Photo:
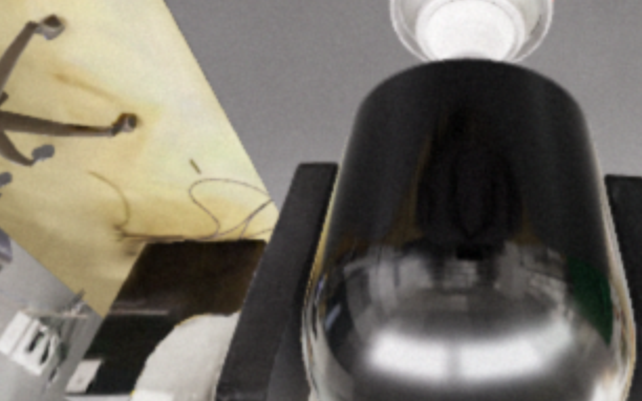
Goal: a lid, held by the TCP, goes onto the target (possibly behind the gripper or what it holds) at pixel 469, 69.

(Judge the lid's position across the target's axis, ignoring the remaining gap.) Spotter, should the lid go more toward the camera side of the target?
No
